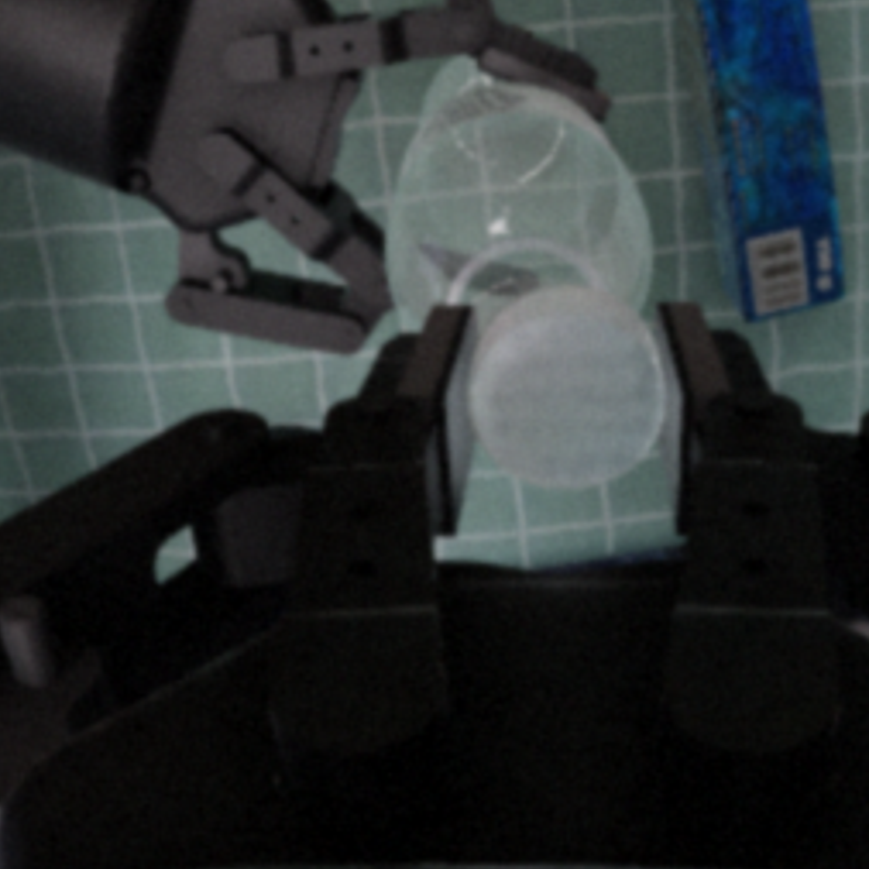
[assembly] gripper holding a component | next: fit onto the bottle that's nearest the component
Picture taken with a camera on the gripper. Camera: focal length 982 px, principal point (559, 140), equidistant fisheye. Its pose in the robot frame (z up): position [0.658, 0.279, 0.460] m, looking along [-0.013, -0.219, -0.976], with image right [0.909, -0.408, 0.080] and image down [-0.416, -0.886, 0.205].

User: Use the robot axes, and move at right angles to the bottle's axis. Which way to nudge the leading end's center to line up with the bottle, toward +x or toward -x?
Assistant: -x
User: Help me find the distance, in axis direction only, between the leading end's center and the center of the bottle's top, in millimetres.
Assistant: 11 mm
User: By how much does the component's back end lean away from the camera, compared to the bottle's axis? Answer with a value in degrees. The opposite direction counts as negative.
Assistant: -1
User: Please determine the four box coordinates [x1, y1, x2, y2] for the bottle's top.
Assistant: [456, 275, 607, 413]
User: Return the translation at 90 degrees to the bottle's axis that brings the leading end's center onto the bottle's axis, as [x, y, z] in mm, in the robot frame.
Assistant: [-4.6, 1.7, 0.0]
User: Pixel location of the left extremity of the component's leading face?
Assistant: (473, 382)
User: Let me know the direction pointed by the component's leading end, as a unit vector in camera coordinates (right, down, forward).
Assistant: [0.00, -0.19, 0.98]
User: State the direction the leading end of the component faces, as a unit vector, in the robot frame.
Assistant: [0.07, -0.05, -1.00]
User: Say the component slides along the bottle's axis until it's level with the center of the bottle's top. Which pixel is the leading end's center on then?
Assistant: (560, 343)
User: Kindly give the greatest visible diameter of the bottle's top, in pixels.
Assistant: 151 px
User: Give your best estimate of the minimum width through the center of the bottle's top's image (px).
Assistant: 137 px
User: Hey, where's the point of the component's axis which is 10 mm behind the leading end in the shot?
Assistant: (565, 397)
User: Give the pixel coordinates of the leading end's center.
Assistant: (565, 370)
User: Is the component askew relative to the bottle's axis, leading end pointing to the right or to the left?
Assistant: Right
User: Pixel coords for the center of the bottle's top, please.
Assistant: (532, 346)
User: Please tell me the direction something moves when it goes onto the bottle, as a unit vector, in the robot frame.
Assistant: [0.00, 0.00, -1.00]
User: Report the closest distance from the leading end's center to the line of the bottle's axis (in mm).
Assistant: 5 mm
